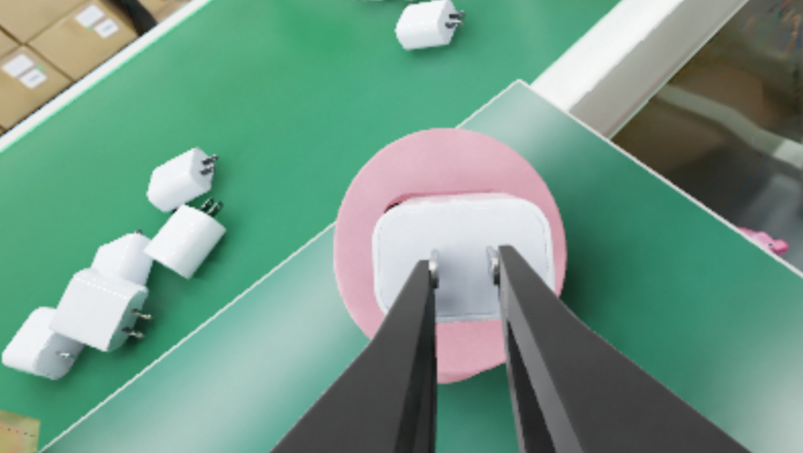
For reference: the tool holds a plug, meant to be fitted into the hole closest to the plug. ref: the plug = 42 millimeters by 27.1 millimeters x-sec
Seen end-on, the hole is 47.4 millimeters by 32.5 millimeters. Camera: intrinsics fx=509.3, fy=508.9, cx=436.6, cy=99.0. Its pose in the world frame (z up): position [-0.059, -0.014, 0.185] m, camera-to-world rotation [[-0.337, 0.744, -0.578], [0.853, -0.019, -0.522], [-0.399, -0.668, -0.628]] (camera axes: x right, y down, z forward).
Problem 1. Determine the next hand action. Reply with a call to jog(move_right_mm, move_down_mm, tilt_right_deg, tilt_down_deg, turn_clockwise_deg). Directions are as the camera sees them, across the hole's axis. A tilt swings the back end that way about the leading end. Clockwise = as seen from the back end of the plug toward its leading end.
jog(0.0, 0.2, 12, -13, 0)
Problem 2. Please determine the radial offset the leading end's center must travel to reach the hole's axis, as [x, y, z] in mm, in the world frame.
[0.2, 0.0, -0.1]
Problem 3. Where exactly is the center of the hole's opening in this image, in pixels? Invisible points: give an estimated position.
(455, 241)
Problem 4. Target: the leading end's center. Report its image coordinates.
(459, 238)
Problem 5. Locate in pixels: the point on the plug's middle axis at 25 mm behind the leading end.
(461, 249)
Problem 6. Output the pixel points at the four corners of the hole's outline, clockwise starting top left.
(380, 194), (517, 188), (530, 287), (384, 300)
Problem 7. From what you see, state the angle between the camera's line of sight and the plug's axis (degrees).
7
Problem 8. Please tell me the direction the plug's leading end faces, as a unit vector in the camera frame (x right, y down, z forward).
[0.03, 0.14, 0.99]
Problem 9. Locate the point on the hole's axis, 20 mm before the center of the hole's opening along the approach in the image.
(470, 234)
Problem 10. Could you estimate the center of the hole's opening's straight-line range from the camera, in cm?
17.3 cm
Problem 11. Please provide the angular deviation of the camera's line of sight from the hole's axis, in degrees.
14
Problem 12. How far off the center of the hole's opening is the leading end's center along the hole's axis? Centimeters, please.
Hard to tell when looking along the axis: about 0.00 to 1.80 cm. A side view would settle it.
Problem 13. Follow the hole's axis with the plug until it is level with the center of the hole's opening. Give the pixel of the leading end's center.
(455, 240)
